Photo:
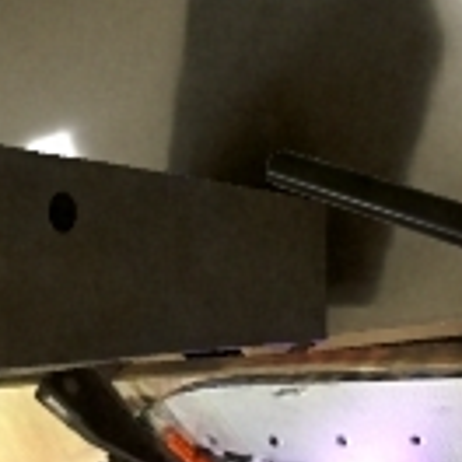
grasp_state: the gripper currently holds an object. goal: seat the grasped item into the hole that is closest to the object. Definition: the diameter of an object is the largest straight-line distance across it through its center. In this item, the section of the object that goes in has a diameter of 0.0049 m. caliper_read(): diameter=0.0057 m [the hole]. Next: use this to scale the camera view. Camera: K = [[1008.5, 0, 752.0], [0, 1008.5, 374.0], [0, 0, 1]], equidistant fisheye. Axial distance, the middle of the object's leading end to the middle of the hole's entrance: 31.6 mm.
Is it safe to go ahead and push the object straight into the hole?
No. Tilt the object's back end 17° up in the image and 7° farther from the camera, pivoting on its leading end. Move the object 3 mm down in the image and 7 mm closer to the camera. Then push it straight in.
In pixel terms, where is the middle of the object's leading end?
[274, 165]
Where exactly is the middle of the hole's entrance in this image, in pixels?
[62, 212]
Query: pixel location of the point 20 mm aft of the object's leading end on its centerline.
[402, 206]
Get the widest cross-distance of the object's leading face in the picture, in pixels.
37 px
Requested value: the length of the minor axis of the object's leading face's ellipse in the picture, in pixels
21 px
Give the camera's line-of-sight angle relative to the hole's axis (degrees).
46°
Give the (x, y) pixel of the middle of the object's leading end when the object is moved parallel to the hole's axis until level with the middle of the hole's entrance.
[93, 185]
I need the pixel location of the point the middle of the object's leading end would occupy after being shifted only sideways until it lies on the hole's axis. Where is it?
[246, 193]
